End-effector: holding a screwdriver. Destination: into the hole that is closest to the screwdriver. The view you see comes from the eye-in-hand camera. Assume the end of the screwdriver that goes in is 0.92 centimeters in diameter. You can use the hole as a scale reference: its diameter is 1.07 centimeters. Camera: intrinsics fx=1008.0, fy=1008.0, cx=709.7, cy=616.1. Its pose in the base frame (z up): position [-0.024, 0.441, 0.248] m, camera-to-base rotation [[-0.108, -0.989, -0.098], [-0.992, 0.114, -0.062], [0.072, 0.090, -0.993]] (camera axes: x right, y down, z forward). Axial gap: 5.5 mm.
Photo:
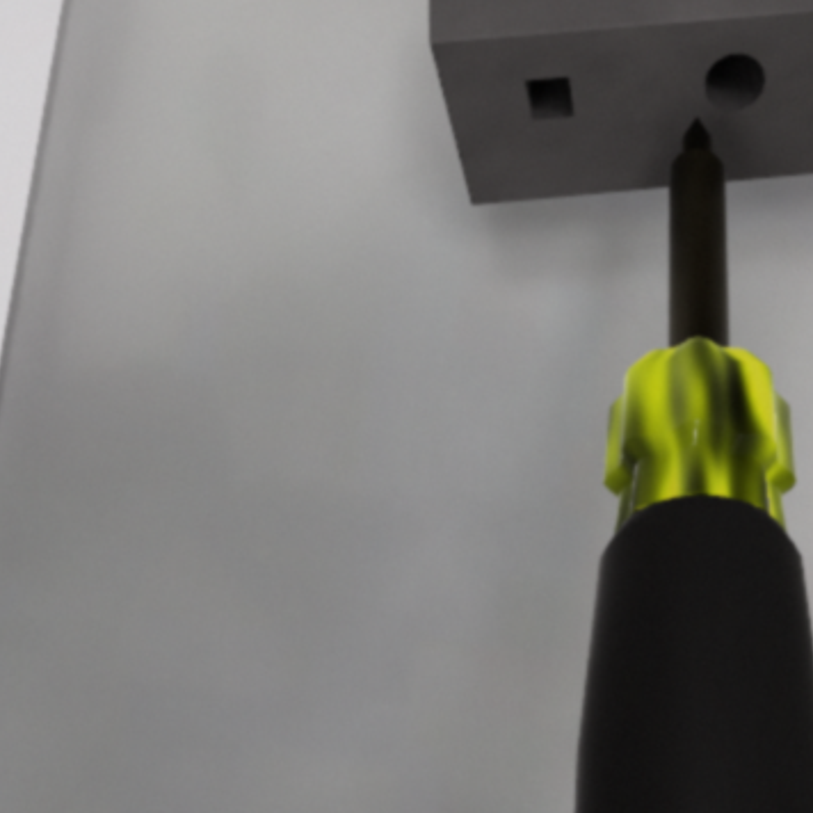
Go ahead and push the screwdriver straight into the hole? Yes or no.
No. Swing the screwdriver's tail end 6° to the right and 3° further from the camera, pivoting on its leading end. Shift the screwdriver 7.5 mm to the right. Then slide it straight in.
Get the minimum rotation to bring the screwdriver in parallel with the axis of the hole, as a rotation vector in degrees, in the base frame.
[4, -2, 6]
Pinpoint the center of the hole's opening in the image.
(734, 83)
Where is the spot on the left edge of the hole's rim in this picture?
(704, 90)
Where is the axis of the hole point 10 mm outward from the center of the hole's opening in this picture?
(743, 120)
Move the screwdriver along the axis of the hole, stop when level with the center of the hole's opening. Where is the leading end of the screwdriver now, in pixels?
(692, 95)
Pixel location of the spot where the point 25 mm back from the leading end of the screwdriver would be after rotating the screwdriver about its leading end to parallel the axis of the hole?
(715, 217)
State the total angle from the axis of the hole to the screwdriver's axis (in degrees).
7
